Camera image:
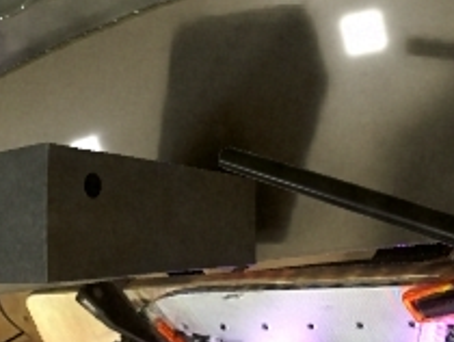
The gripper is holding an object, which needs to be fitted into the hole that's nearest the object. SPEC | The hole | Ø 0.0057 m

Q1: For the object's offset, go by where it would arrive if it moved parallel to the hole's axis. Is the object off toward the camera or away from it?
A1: away

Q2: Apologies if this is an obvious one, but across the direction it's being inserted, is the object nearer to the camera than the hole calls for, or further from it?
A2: further

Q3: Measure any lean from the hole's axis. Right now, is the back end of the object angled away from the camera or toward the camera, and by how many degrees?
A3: Toward the camera, 7 degrees

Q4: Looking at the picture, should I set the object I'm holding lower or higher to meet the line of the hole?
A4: lower

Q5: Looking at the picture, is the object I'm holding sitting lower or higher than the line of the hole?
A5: higher

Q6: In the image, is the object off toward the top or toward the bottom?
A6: Top

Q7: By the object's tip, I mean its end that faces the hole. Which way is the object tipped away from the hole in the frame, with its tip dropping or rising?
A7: rising

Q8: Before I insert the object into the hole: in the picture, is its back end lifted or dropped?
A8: Dropped

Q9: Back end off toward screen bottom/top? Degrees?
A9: Toward screen bottom, 17°
